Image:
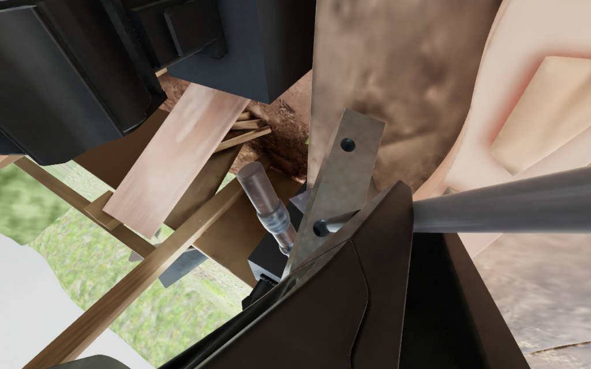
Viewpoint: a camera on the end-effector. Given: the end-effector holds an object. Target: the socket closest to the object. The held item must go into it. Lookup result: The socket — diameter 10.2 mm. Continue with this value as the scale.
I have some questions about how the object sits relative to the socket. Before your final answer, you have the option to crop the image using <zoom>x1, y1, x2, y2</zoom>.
<zoom>270, 160, 370, 260</zoom>
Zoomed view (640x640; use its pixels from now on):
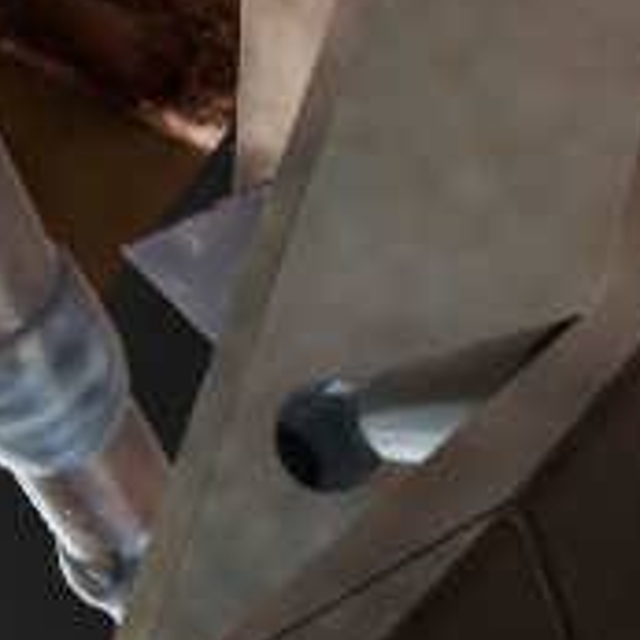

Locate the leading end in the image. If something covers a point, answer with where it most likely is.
(403, 413)

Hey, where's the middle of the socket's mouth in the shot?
(329, 436)

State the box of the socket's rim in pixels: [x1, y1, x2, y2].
[274, 381, 384, 493]

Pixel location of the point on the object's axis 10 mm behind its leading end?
(437, 410)

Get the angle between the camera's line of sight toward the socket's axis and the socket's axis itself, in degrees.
15.3

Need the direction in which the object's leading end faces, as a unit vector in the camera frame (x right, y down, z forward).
[-0.12, 0.18, 0.98]

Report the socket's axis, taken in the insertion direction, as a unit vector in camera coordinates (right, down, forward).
[-0.12, 0.31, 0.94]

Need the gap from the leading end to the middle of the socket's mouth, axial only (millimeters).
13.1

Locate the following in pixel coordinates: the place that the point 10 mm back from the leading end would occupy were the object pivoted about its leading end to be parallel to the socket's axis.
(436, 393)

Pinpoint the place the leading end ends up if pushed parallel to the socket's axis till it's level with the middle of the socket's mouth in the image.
(365, 436)

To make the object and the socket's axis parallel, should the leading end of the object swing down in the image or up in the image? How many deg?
7.7 degrees down

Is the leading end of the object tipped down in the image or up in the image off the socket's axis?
Up

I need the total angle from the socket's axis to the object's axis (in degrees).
7.7
